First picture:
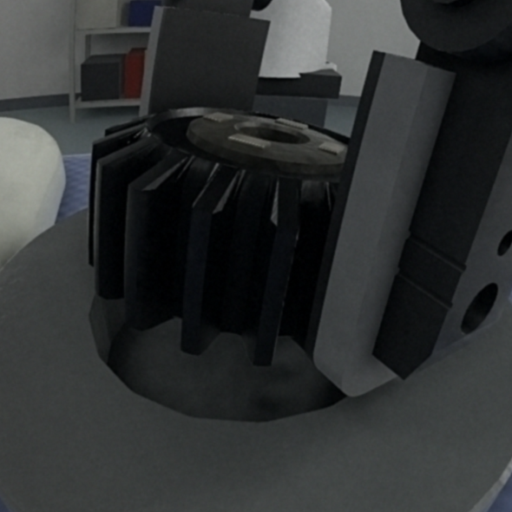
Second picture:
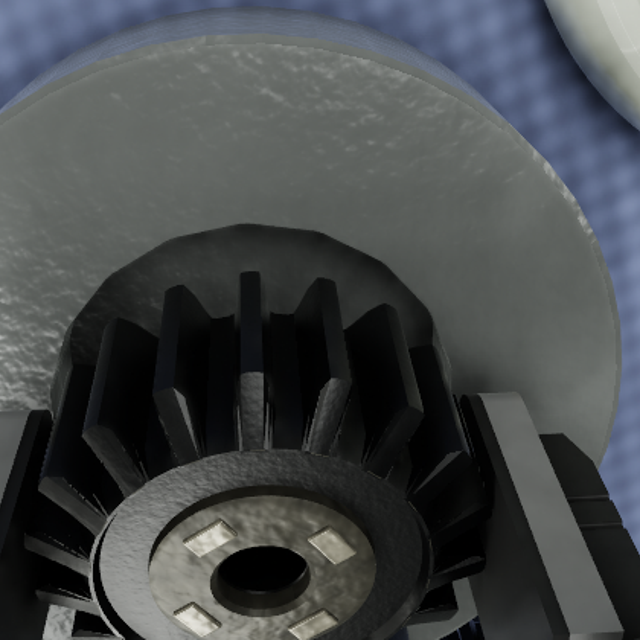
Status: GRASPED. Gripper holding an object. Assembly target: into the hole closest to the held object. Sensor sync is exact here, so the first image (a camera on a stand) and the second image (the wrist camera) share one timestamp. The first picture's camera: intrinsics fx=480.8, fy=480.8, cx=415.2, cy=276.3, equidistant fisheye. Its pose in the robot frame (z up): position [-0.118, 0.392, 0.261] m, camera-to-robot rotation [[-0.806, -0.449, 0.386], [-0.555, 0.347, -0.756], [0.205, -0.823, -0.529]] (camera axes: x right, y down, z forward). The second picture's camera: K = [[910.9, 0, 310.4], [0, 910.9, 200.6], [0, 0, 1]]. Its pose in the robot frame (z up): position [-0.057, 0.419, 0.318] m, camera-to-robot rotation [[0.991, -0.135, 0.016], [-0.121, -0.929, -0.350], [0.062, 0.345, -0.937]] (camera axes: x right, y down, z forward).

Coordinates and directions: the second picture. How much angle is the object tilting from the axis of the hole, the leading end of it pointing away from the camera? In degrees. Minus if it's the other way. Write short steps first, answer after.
Leading end at (259, 435)
20 mm back along its center line: (263, 562)
If it were straight, that would be at (261, 541)
The difference has a component of 22.5 px away from the camera
At about 7.29 px/mm, that's 22.5 / 7.29 = 3.1 mm
Its back end leans asin(3.1 / 20) = 9° that way, so its leading end points towards the camera
=> -9
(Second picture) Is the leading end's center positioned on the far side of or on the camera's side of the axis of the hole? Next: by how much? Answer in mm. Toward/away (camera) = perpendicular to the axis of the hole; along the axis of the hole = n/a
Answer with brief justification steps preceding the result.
The second picture: leading end at (259, 435), hole at (254, 409)
The first picture: leading end at (246, 266), hole at (246, 294)
Let g be the gap along the axis, d the offset away from the second picture's camera, and s the offset to the right in the second picture
s ≈ 0.6 mm
In the second picture it looks 3.2 mm out along the axis: 0.55 g + 0.84 d = 3.2
In the first picture it looks 4.7 mm out along the axis: 0.8 g + 0.31 d + 0.51 s = 4.7
Solving: g = 5.4 mm, d = 0.3 mm
=> 0.3 mm to the far side
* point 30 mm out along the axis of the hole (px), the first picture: (254, 121)
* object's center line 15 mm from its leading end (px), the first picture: (262, 180)
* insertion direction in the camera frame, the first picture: [-0.21, 0.82, 0.53]
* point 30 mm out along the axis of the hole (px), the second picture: (255, 570)
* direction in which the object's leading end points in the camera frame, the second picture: [-0.07, -0.49, 0.87]
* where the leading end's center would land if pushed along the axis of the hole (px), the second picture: (259, 412)
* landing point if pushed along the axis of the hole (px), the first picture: (246, 292)
